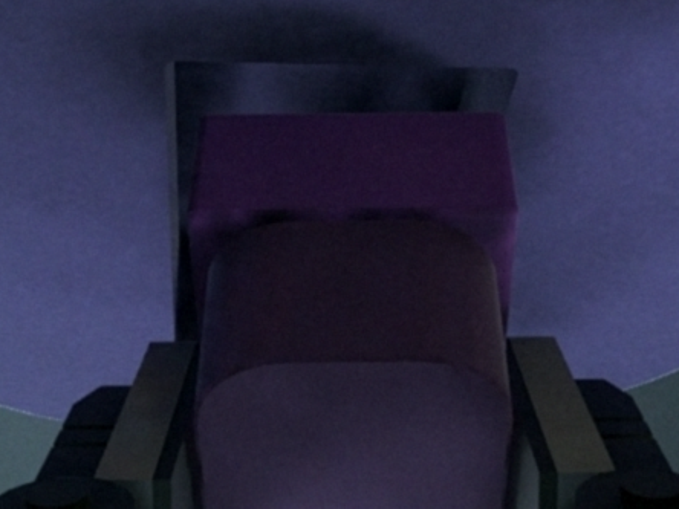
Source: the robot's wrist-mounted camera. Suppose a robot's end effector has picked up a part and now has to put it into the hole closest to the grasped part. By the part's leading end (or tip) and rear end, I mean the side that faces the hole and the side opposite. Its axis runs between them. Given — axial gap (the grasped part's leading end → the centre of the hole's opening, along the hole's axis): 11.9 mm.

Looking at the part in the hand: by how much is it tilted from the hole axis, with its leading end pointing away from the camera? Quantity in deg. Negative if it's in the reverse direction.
16.5
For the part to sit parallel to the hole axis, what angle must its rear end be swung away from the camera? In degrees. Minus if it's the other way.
16.5
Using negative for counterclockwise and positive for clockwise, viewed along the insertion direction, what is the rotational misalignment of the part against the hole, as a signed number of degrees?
-4.8°
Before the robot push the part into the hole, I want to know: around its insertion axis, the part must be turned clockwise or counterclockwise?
Clockwise
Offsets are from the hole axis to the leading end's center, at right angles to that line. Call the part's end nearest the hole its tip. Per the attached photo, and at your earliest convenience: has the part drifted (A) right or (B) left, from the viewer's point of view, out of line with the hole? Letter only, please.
A
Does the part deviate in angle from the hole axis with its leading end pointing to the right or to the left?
Right
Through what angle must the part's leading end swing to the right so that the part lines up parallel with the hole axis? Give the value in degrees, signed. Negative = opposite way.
-1.6
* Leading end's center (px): [352, 317]
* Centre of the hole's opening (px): [320, 228]
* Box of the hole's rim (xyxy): [164, 60, 520, 347]
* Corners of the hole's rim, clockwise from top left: [164, 60], [520, 68], [431, 347], [172, 346]
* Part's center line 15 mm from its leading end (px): [353, 422]
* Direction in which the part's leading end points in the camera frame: [-0.01, -0.61, 0.79]
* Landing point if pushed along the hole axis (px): [348, 228]
